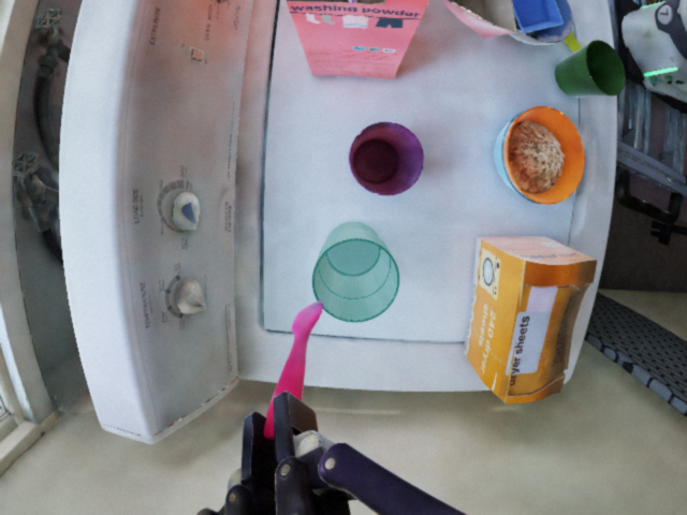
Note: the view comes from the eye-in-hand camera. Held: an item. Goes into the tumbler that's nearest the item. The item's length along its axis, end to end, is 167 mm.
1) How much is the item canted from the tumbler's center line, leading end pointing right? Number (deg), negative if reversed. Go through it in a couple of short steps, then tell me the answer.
Leading end at (310, 305)
50 mm back along its center line: (303, 328)
If it were straight, that would be at (303, 329)
The difference has a component of 0.5 px right
At about 1.37 px/mm, that's 0.5 / 1.37 = 0.4 mm
Its back end leans asin(0.4 / 50) = 0° that way
So: 0
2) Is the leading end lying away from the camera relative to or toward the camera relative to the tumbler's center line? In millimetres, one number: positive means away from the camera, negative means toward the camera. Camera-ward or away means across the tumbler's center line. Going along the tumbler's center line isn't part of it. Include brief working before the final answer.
Leading end at (310, 305), tumbler at (355, 281)
Gap along the axis ≈ 11.4 mm
Pushed straight in, it lands at (311, 301)
Its miss has a component of 24.6 px away from the camera
Scale that way ≈ 1.07 px/mm
Offset = 24.6 / 1.07 = 23.0 mm
So: +23.0
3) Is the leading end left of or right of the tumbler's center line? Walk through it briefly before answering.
Leading end at (310, 305), tumbler at (355, 281)
Gap along the axis ≈ 11.4 mm
Pushed straight in, it lands at (311, 301)
Its miss has a component of 41.3 px left
Scale that way ≈ 1.13 px/mm
Offset = 41.3 / 1.13 = 36.5 mm
So: left
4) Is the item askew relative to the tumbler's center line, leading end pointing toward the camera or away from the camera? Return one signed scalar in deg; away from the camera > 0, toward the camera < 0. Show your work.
If it were straight, the item would be seen about 21° from end-on
It's seen about 21° from end-on
Its back end leans 21 - 21 = 0°
So: 0
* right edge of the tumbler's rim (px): (397, 287)
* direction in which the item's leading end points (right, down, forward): [0.00, -0.21, 0.98]
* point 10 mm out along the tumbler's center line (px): (356, 285)
